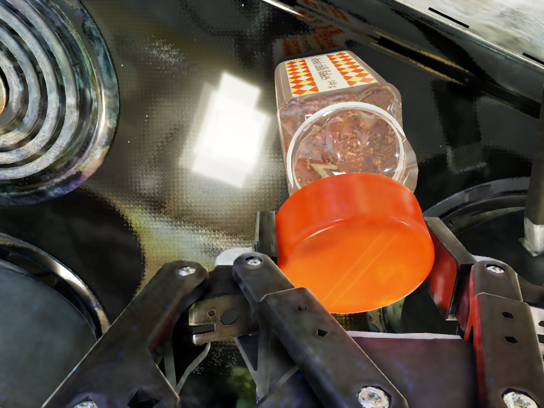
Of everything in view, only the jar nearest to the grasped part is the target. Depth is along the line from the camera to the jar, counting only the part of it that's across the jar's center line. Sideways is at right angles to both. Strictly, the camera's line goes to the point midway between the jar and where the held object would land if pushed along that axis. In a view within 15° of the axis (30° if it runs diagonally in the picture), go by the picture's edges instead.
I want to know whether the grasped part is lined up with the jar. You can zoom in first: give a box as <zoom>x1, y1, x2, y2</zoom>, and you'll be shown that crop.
<zoom>170, 80, 460, 370</zoom>
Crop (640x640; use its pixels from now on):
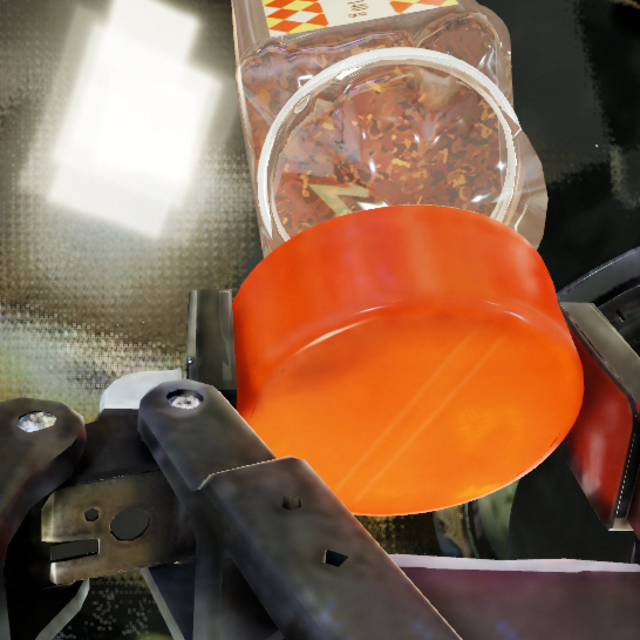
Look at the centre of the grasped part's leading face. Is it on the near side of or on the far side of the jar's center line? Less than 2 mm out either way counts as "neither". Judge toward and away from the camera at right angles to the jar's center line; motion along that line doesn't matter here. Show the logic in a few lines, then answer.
Leading end at [387, 325], jar at [409, 223]
Gap along the axis ≈ 15.9 mm
Pushed straight on, it lands at [373, 283]
Its miss has a component of 44.5 px to the far side
Scale that way ≈ 4.74 px/mm
Offset = 44.5 / 4.74 = 9.4 mm
Answer: far side
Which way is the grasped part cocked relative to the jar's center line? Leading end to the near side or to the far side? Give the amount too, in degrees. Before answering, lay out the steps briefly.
Leading end at [387, 325]
20 mm back along its center line: [406, 417]
If it were straight, that would be at [407, 390]
The difference has a component of 27.7 px to the far side
At about 5.19 px/mm, that's 27.7 / 5.19 = 5.3 mm
Its tail end leans asin(5.3 / 20) = 15° that way, so its leading end points to the near side
Answer: near side, 15°
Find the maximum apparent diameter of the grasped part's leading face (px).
329 px
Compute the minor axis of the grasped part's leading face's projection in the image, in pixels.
217 px
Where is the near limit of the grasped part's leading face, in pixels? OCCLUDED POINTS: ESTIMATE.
[337, 211]
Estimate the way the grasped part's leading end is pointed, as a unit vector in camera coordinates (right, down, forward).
[-0.03, -0.69, 0.73]
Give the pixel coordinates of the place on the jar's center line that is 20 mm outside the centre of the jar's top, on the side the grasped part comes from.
[431, 273]
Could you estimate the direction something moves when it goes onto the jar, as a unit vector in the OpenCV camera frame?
[-0.01, -0.46, 0.89]
